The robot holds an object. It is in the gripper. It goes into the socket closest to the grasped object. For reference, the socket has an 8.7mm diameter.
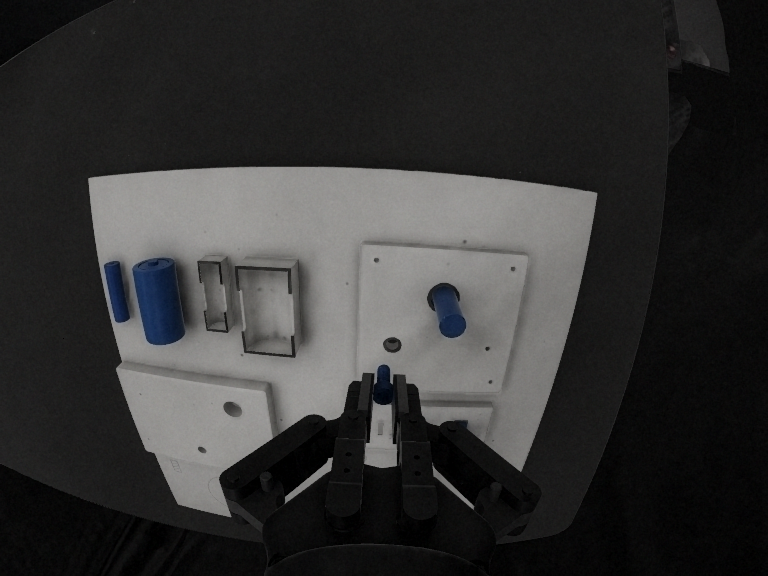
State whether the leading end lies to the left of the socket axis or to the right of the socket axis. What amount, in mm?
Left, 5.1 mm
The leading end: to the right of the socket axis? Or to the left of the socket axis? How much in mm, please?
Left, 5.1 mm
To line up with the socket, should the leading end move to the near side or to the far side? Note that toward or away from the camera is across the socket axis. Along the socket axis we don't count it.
Far side
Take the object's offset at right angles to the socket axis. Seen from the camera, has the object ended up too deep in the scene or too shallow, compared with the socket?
Too shallow
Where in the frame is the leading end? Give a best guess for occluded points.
[383, 369]
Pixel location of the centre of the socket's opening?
[392, 345]
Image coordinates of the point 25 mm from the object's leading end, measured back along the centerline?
[383, 393]
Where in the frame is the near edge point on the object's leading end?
[384, 364]
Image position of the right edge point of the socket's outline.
[398, 345]
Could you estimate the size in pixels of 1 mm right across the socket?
1.4
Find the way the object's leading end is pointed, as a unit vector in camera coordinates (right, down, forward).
[0.01, -0.37, 0.93]
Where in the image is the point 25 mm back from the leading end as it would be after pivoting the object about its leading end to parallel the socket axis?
[382, 394]
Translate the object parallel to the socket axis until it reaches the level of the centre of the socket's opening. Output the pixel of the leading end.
[385, 342]
